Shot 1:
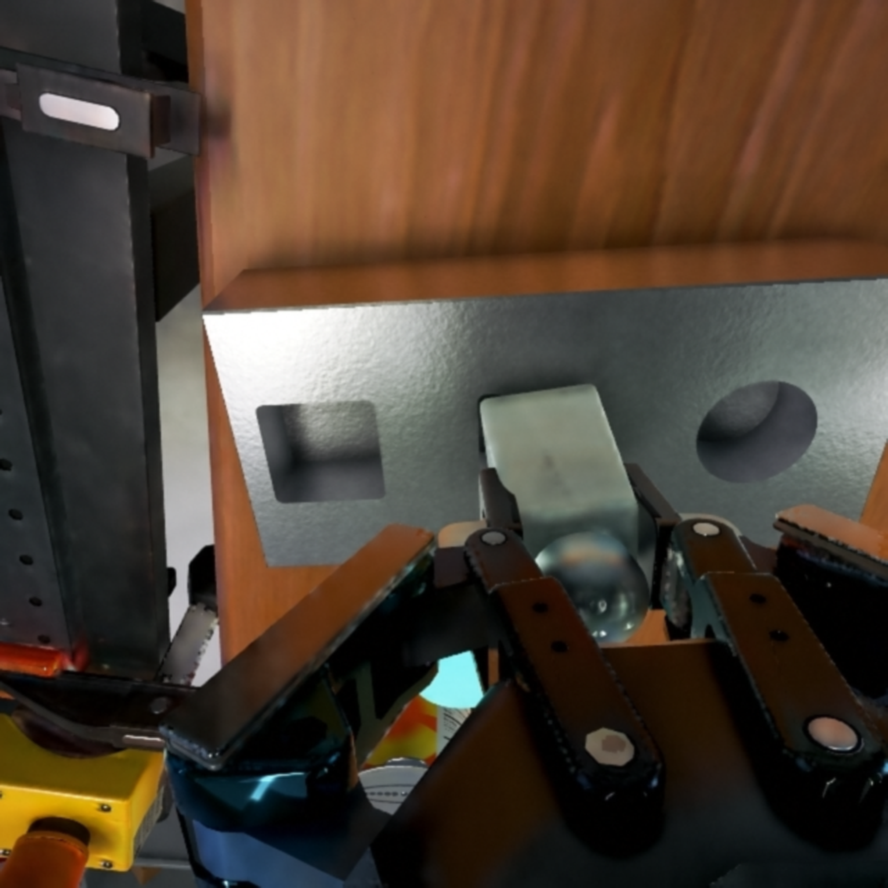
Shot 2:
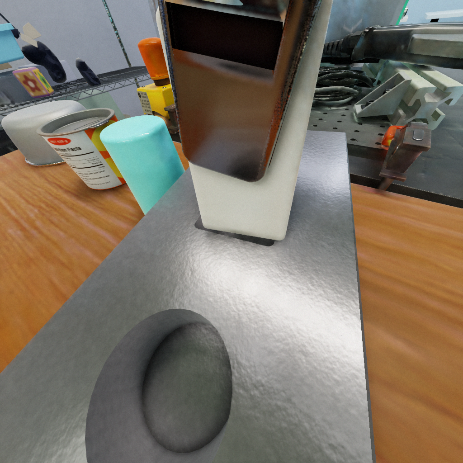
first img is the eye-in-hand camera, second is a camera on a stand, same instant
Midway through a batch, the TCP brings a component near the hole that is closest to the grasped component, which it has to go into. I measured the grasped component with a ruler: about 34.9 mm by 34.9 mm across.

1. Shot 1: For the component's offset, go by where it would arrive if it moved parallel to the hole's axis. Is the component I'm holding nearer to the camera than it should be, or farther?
It's nearer than it should be.
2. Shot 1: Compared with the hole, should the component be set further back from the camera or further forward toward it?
Further back
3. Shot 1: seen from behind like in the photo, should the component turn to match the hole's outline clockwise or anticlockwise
clockwise
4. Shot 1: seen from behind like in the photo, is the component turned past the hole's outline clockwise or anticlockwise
anticlockwise
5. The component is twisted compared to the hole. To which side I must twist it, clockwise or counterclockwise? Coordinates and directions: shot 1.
Clockwise
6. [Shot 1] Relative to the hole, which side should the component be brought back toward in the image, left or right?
Left
